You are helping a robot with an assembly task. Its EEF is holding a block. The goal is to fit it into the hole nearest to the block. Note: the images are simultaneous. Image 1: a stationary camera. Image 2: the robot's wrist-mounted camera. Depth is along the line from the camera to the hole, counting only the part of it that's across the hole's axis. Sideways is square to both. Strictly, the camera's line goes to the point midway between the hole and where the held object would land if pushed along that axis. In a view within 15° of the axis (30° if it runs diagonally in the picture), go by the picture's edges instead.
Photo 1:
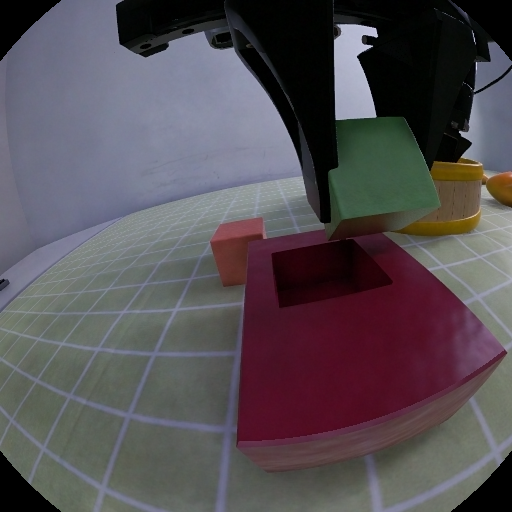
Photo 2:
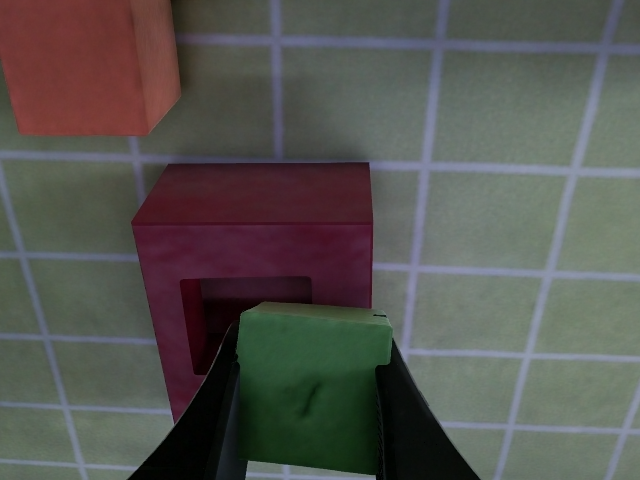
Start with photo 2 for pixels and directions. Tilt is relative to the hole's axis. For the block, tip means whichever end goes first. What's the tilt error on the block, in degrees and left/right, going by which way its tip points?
5° right

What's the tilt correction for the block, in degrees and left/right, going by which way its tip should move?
5° left

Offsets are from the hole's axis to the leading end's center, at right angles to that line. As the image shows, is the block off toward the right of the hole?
Yes

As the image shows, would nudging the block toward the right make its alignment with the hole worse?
Yes

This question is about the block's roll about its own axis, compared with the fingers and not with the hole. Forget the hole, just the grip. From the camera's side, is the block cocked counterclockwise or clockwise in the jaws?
clockwise

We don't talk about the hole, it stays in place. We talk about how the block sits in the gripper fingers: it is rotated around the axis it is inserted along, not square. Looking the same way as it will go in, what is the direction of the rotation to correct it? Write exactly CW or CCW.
CCW

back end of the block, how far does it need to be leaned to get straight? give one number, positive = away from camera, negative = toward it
+34°

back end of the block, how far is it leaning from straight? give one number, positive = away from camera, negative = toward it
-34°

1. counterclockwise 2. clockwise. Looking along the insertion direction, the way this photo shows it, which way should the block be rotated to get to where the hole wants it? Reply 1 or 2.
1
